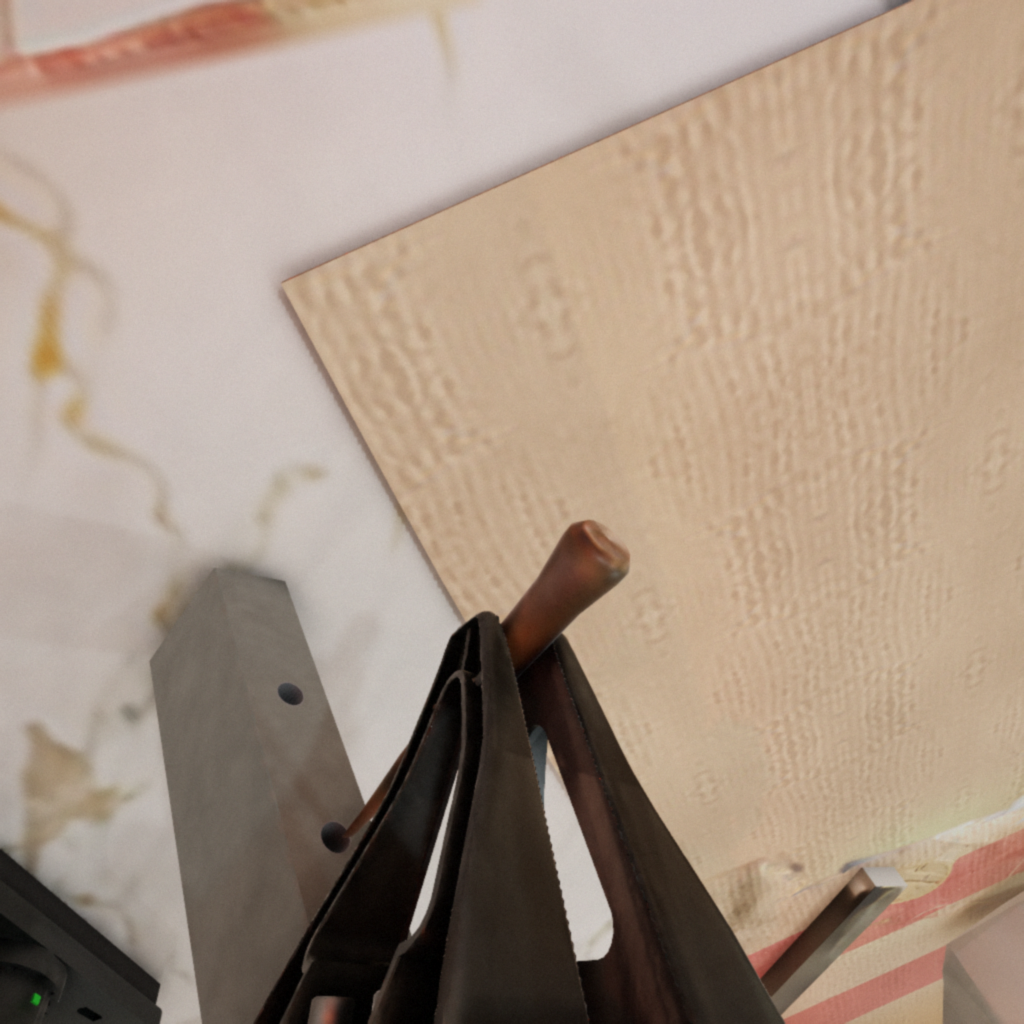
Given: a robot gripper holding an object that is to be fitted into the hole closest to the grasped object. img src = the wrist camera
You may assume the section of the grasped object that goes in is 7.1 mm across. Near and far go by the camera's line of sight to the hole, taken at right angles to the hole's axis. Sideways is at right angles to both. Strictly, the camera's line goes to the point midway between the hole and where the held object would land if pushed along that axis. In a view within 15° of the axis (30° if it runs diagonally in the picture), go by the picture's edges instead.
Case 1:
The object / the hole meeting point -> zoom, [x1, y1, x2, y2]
[290, 770, 420, 900]
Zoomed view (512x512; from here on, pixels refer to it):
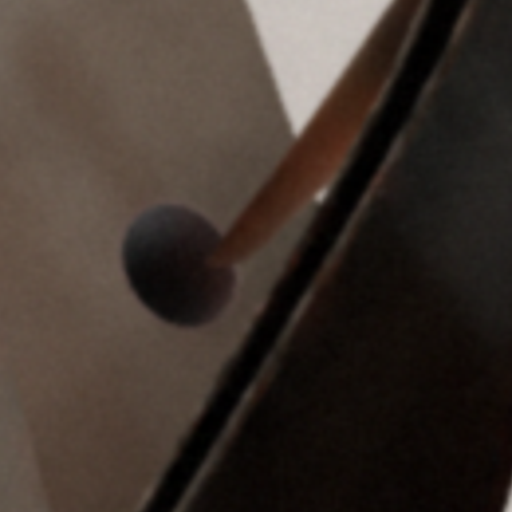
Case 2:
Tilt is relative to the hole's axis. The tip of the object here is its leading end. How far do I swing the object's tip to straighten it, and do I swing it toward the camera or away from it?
9°, toward the camera
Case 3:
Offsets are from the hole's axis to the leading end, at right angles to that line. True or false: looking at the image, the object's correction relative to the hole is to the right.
False
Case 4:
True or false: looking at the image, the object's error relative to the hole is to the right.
True
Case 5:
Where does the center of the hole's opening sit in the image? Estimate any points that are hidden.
[179, 264]
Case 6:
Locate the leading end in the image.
[228, 261]
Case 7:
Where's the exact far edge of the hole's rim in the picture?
[214, 226]
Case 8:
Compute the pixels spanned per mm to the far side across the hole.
12.2
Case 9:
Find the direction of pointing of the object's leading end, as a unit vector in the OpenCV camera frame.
[-0.56, 0.72, 0.41]
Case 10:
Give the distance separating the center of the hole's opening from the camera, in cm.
19.1 cm
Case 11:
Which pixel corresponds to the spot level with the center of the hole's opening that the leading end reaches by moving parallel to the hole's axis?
[200, 290]
